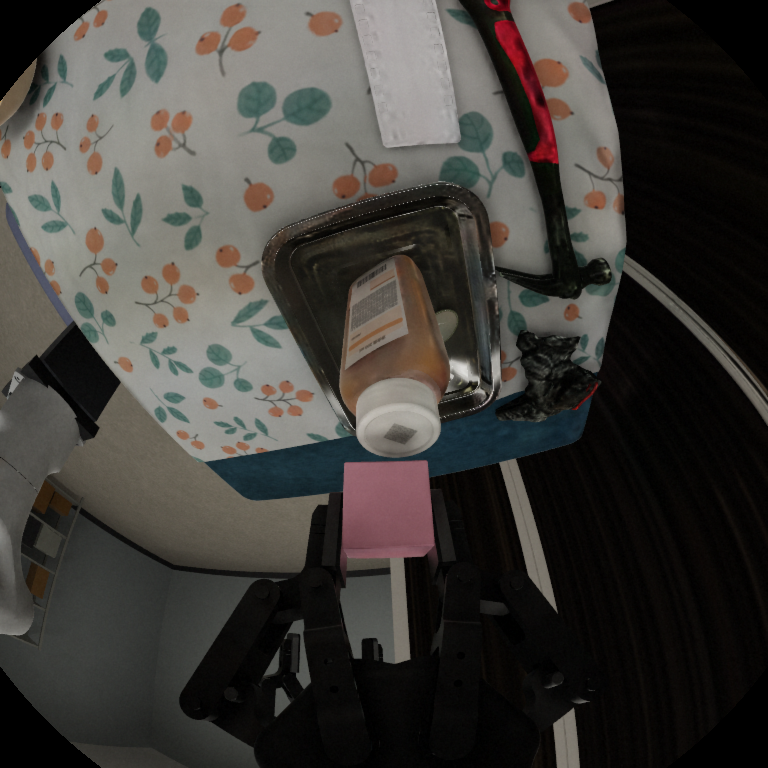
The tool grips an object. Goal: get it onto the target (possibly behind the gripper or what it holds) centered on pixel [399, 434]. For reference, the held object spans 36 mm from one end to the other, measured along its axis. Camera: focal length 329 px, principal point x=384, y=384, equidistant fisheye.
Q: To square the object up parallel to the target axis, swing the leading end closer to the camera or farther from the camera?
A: farther

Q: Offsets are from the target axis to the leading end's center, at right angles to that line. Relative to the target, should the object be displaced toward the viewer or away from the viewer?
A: Toward the viewer

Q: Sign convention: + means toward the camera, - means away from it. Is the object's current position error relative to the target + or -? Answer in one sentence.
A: The error is -.

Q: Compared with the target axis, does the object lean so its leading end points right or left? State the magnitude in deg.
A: right, 1 degree

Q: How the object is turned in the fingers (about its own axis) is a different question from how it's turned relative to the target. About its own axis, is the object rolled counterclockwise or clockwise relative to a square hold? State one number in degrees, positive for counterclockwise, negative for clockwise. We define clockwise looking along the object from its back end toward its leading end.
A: 0

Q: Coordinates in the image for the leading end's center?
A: x=384, y=475

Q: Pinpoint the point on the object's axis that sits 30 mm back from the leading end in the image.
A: x=386, y=539

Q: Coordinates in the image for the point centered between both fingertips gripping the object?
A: x=386, y=513

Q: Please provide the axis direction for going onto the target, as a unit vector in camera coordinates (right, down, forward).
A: [-0.04, -0.68, 0.73]

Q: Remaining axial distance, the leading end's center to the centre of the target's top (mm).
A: 18 mm

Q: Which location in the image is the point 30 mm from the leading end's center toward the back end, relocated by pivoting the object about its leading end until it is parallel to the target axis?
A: x=387, y=536

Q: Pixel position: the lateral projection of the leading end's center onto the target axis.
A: x=401, y=466

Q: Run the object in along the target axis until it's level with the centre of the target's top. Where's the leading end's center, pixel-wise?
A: x=383, y=443
